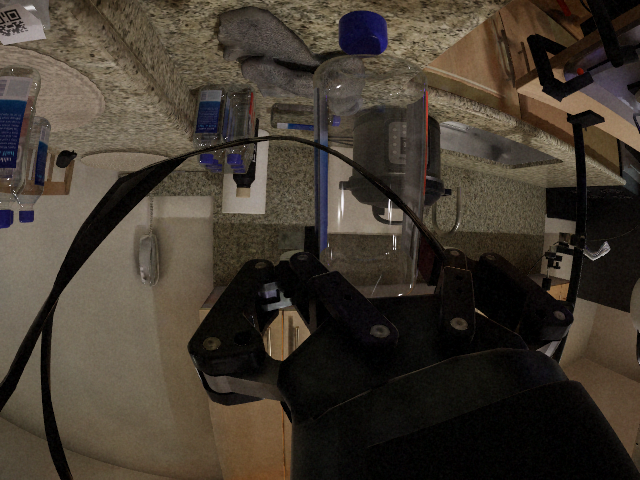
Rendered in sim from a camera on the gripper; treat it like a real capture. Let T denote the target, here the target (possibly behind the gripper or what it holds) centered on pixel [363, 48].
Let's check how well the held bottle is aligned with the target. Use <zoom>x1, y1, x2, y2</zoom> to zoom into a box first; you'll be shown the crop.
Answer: <zoom>250, 0, 510, 260</zoom>
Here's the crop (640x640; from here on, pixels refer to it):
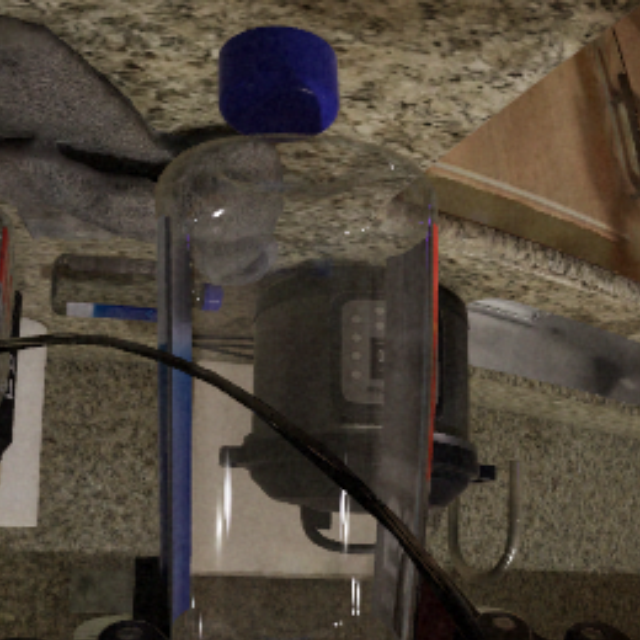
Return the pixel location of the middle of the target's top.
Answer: (279, 118)
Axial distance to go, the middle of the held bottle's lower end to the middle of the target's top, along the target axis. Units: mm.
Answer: 18.6 mm
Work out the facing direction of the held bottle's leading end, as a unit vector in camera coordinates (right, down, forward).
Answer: [-0.01, -0.95, -0.32]
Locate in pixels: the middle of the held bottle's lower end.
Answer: (292, 164)
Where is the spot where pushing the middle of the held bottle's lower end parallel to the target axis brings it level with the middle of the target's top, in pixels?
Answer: (291, 103)
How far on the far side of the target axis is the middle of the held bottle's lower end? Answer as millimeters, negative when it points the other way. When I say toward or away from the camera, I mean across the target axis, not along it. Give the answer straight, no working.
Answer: -7.3
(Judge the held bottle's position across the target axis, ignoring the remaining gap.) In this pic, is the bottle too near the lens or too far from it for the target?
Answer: Too near
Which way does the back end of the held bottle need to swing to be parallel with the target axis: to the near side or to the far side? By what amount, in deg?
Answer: 14° to the near side
